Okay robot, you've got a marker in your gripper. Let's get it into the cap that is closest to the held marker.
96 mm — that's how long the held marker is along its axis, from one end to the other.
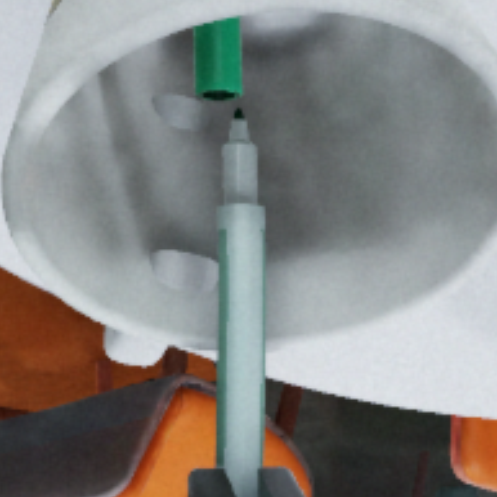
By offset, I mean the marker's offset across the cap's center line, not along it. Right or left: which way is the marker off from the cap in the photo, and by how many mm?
Right, 4.1 mm
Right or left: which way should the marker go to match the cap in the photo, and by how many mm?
Left, 4.1 mm
